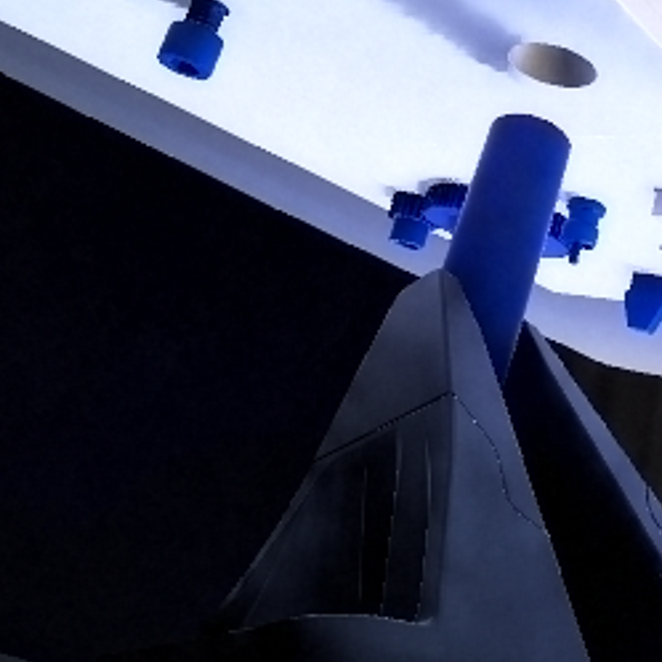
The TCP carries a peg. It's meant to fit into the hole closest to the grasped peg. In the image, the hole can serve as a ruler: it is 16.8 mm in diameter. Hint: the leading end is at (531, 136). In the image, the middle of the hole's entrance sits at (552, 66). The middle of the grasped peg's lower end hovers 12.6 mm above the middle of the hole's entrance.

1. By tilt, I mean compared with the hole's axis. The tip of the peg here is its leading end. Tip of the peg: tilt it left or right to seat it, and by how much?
Left by 2°
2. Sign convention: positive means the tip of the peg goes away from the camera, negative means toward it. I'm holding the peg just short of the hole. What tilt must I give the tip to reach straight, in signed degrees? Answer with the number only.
-11
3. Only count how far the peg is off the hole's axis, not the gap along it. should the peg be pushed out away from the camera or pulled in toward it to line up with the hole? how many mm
pulled in toward the camera, 6 mm
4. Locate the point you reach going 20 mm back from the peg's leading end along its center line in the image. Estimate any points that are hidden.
(502, 229)
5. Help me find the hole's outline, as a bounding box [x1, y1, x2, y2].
[509, 43, 596, 87]
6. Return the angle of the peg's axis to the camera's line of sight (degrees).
59
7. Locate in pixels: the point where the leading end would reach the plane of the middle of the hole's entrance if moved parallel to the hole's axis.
(546, 78)
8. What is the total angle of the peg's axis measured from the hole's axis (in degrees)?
11
